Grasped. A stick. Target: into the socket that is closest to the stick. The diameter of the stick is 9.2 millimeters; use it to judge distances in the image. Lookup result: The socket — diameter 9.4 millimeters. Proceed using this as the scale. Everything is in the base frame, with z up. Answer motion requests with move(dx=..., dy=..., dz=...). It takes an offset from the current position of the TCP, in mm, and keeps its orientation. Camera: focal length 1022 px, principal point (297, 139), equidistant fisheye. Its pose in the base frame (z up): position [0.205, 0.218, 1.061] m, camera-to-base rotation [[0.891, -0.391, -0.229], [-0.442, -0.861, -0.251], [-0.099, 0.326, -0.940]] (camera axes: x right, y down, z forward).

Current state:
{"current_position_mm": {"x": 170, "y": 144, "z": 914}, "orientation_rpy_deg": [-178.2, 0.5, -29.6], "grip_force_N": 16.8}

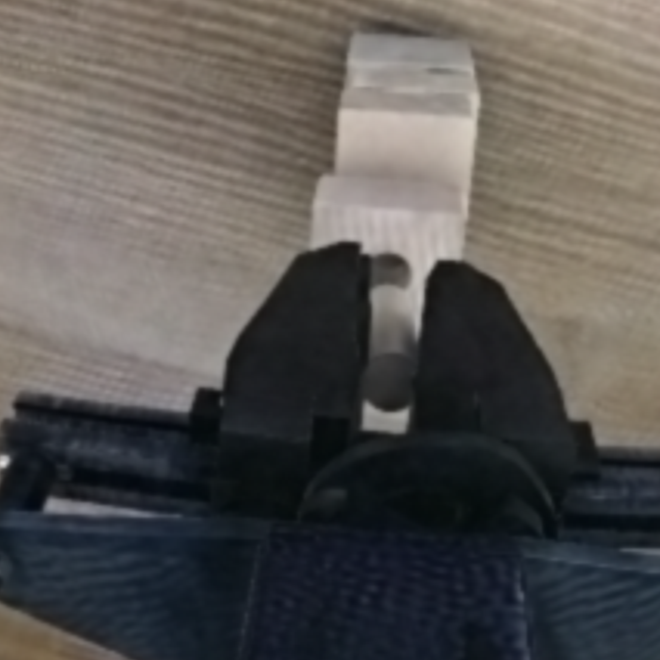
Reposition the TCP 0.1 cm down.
move(dx=0, dy=0, dz=-1)

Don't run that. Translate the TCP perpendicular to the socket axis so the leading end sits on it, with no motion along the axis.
move(dx=0, dy=0, dz=0)
